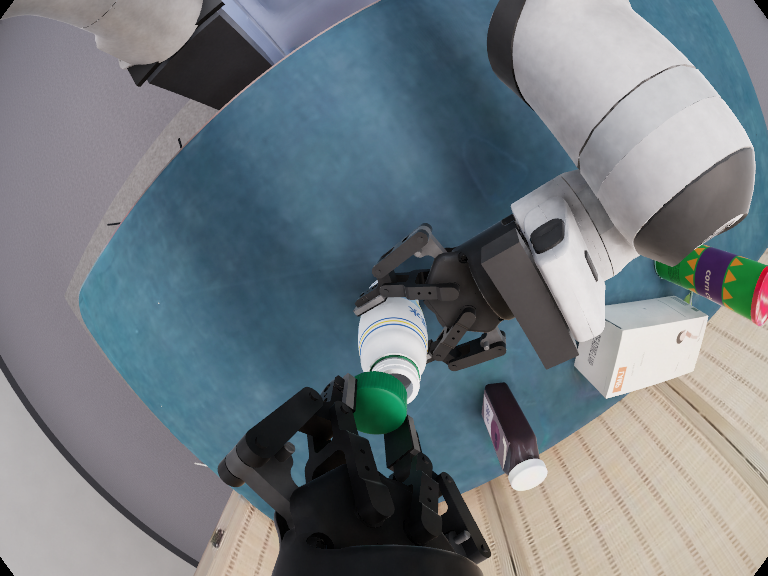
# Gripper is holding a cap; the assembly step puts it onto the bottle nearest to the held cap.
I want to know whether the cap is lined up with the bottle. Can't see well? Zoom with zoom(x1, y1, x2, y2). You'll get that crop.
zoom(320, 320, 450, 450)
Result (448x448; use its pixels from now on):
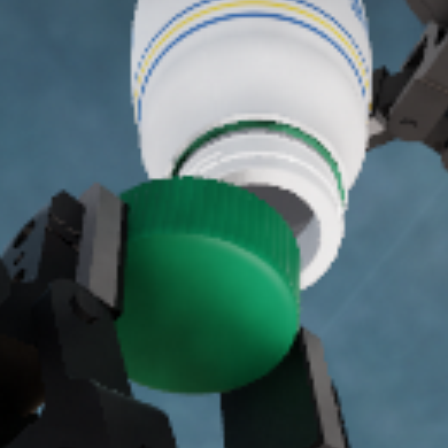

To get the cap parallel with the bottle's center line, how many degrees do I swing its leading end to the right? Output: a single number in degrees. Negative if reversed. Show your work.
Leading end at (192, 263)
10 mm back along its center line: (188, 296)
If it were straight, that would be at (190, 294)
The difference has a component of 2.4 px to the left
At about 5.42 px/mm, that's 2.4 / 5.42 = 0.4 mm
Its rear end leans asin(0.4 / 10) = 2° that way, so its leading end points to the right
Final answer: -2
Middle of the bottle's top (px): (256, 237)
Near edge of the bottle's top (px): (258, 165)
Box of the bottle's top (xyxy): [173, 167, 341, 302]
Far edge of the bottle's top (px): (255, 303)
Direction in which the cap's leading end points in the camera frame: [0.05, -0.34, 0.94]
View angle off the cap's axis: 40°
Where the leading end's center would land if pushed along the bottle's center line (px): (193, 227)
